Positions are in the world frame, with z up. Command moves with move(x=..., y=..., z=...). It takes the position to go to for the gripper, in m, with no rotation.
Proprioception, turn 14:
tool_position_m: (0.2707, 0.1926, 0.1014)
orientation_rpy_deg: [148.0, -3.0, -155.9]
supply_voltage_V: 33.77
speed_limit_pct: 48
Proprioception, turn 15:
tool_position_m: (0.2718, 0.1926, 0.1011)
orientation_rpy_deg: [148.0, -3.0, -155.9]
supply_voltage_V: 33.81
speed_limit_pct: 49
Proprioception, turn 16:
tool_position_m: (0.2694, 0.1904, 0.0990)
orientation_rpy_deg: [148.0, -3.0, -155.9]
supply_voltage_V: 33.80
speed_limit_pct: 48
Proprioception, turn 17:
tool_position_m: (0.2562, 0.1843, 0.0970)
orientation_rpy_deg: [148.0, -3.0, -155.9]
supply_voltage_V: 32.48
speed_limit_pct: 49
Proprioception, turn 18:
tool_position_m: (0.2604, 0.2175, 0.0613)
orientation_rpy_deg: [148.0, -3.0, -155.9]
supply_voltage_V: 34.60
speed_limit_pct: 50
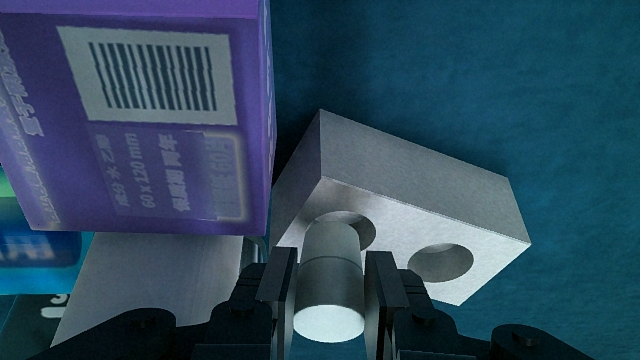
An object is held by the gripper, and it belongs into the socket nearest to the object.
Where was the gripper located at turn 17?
(0.2562, 0.1843, 0.0970)

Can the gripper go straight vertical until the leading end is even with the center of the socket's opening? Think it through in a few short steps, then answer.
Now at (0.2604, 0.2175, 0.0613)
Move by (0.0000, 0.0000, -0.0053)
x: 0.2604 + 0.0000 = 0.2604
y: 0.2175 + 0.0000 = 0.2175
z: 0.0613 - 0.0053 = 0.0560
=> move(x=0.2604, y=0.2175, z=0.0560)
